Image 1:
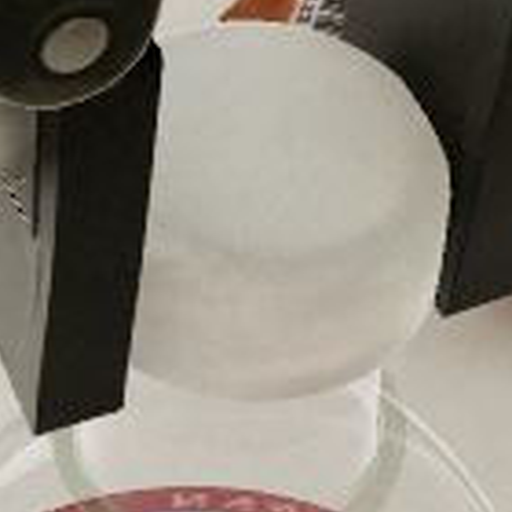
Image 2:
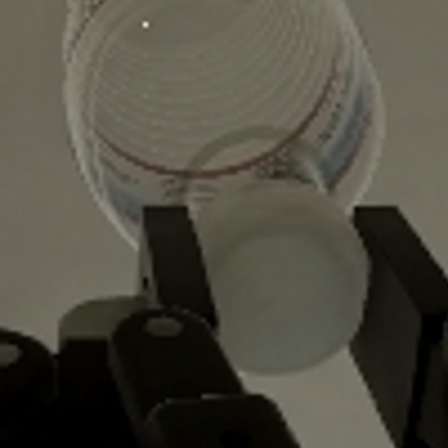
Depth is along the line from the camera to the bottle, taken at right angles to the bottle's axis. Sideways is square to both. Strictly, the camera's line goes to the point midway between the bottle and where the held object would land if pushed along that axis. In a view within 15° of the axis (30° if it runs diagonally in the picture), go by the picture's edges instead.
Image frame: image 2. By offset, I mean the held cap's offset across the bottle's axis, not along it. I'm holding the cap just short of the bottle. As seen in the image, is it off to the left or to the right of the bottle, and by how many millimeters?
To the left, 2 mm
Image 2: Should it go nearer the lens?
Yes
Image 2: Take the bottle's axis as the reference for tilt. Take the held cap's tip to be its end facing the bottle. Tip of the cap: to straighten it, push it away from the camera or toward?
Toward
